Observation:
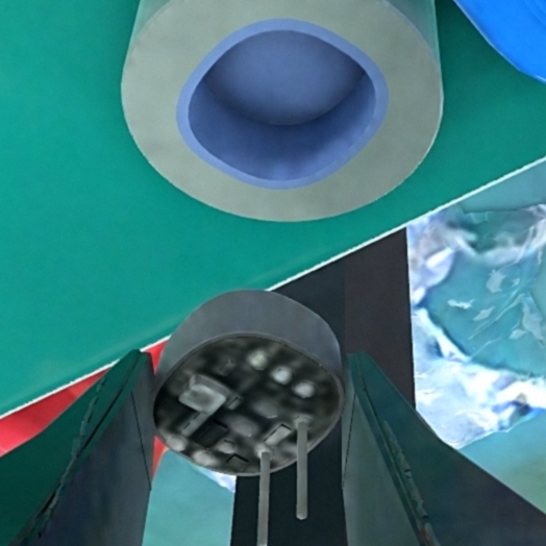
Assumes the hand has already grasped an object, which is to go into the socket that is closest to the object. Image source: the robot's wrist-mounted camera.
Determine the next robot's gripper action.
Swing the object's rear end 9 degrees to the far side, pivoting on its leading end. Shift the object 2 mm right and 19 mm to the near side. Then guide it straight in.
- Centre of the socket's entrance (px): [280, 110]
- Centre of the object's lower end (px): [248, 356]
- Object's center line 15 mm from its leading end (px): [243, 434]
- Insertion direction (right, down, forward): [0.06, -0.70, 0.71]
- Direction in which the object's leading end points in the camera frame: [0.04, -0.58, 0.81]
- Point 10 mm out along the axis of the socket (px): [277, 152]
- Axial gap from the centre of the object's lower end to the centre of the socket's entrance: 33 mm
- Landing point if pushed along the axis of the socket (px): [262, 198]
